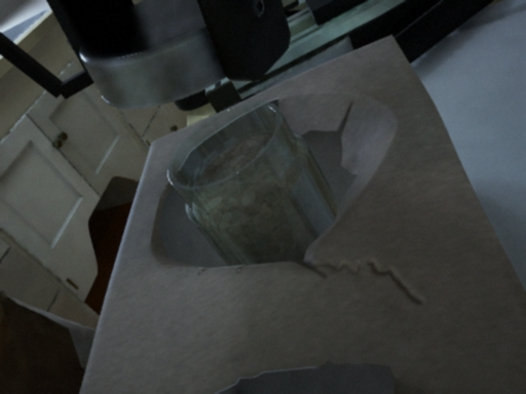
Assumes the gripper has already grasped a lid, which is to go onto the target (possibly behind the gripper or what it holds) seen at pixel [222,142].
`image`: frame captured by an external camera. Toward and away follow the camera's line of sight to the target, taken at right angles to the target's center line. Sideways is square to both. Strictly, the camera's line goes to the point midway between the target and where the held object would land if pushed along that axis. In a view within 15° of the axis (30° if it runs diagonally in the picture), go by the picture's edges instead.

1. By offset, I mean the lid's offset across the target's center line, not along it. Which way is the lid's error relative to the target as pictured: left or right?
Right

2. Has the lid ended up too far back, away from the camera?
Yes

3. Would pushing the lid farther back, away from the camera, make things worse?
Yes

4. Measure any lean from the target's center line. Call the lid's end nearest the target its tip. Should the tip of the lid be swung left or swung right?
It should be swung right.
